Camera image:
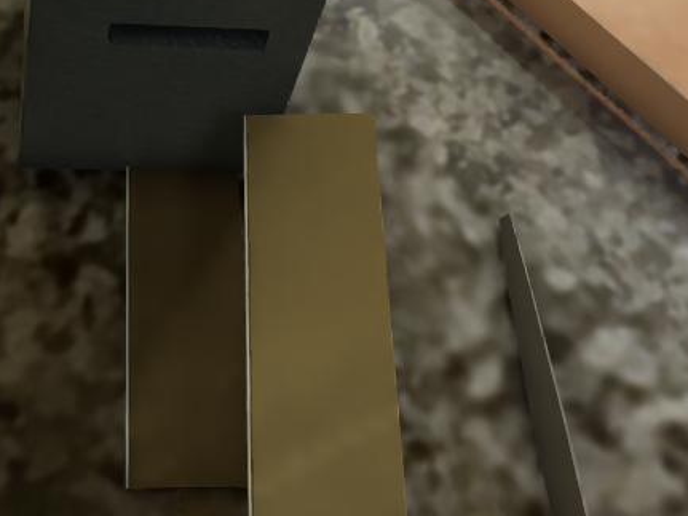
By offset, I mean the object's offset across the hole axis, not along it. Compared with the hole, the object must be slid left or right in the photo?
Left
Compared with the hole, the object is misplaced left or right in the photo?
Right
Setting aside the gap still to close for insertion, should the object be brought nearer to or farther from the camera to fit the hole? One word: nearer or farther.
nearer
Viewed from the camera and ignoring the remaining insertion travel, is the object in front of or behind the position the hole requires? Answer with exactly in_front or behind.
behind
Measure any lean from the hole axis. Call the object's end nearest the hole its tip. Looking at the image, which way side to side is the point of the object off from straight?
Right
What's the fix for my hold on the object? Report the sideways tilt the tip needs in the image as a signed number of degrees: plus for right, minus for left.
-4°
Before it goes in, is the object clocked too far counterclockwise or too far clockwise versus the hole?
counterclockwise
